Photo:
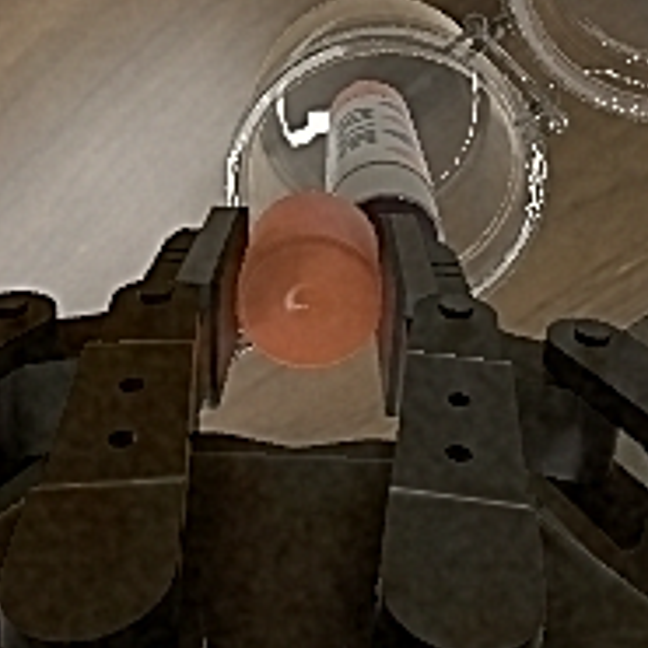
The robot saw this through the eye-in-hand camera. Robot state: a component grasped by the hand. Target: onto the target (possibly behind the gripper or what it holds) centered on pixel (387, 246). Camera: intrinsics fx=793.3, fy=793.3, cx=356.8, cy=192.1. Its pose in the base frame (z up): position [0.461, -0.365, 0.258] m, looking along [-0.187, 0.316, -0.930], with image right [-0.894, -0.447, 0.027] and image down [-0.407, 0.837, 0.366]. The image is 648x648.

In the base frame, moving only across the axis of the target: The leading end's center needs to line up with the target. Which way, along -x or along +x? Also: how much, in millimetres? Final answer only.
-x, 14.7 mm

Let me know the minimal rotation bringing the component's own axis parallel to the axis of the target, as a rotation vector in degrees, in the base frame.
[-2, -2, 0]

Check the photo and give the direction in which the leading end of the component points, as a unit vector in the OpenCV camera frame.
[-0.02, -0.32, 0.95]

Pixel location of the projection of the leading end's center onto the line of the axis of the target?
(388, 257)

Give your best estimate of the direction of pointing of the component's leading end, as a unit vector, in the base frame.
[-0.03, 0.04, -1.00]

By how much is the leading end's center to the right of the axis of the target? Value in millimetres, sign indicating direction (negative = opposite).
-15.7

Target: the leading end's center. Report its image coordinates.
(313, 252)

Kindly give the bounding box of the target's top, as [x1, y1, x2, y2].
[329, 192, 444, 296]

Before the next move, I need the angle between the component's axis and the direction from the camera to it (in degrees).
22.9°

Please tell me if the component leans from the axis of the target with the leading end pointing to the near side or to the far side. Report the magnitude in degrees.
far side, 2.9°

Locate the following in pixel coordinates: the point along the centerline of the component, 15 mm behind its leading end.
(310, 282)

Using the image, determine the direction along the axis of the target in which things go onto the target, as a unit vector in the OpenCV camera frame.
[-0.03, -0.37, 0.93]

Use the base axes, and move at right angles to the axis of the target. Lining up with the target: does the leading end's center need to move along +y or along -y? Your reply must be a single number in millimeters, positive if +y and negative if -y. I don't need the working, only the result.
-5.8

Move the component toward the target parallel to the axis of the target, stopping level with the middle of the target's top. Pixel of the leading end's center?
(314, 241)

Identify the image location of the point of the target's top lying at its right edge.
(445, 243)

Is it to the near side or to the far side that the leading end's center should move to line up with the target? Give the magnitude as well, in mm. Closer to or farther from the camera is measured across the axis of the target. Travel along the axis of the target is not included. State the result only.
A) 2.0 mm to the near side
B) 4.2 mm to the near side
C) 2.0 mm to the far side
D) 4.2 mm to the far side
C

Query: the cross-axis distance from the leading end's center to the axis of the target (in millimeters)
15.8 mm
